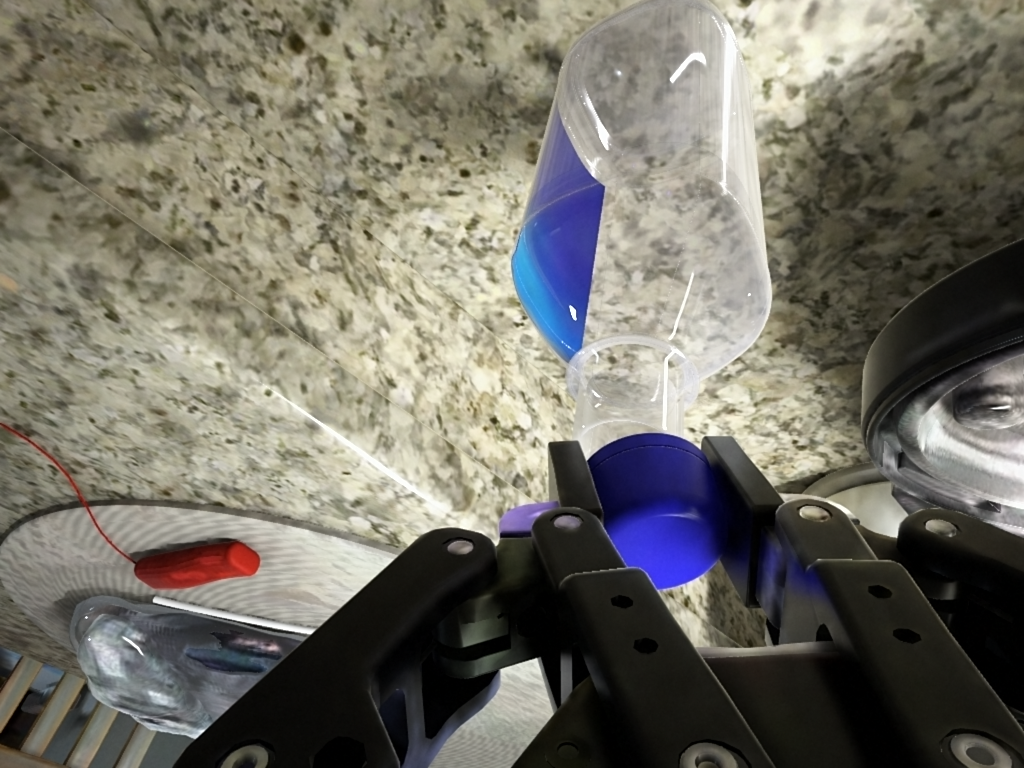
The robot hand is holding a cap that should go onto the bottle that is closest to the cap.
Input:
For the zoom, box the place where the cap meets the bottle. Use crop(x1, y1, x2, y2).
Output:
crop(510, 360, 780, 630)
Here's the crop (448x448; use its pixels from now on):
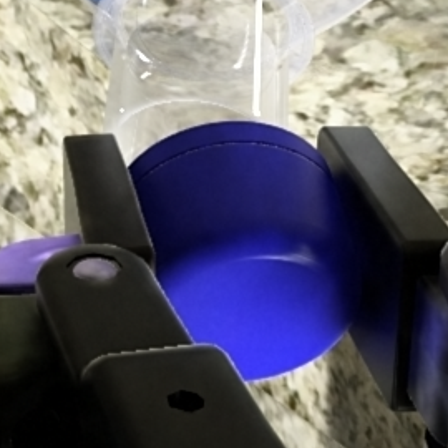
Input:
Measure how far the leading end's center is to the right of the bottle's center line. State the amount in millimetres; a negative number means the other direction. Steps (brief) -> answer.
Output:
Leading end at (220, 202), bottle at (192, 151)
Gap along the axis ≈ 6.2 mm
Pushed straight on, it lands at (222, 165)
Its miss has a component of 30.9 px to the right
Scale that way ≈ 7.42 px/mm
Offset = 30.9 / 7.42 = 4.2 mm
Answer: 4.2
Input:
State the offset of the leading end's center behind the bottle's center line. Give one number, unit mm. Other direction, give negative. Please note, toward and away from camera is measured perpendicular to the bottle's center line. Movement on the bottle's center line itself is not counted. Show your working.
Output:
Leading end at (220, 202), bottle at (192, 151)
Gap along the axis ≈ 6.2 mm
Pushed straight on, it lands at (222, 165)
Its miss has a component of 11.4 px away from the viewer
Scale that way ≈ 4.38 px/mm
Offset = 11.4 / 4.38 = 2.6 mm
Answer: 2.6
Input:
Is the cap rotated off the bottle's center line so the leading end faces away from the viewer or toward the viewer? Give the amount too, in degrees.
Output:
10 degrees away
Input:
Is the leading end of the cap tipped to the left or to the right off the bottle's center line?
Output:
left
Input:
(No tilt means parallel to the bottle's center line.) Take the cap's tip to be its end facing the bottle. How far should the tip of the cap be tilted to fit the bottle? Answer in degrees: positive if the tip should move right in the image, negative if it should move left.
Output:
+12°
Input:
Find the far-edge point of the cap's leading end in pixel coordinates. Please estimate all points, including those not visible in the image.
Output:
(218, 277)
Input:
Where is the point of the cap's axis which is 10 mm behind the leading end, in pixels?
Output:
(234, 259)
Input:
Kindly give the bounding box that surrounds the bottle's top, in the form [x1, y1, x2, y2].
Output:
[102, 92, 287, 204]
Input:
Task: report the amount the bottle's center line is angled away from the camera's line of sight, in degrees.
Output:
53
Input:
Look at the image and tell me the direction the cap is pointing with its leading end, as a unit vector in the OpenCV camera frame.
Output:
[-0.03, -0.61, 0.79]
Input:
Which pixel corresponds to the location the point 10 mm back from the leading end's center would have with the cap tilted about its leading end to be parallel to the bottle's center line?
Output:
(217, 267)
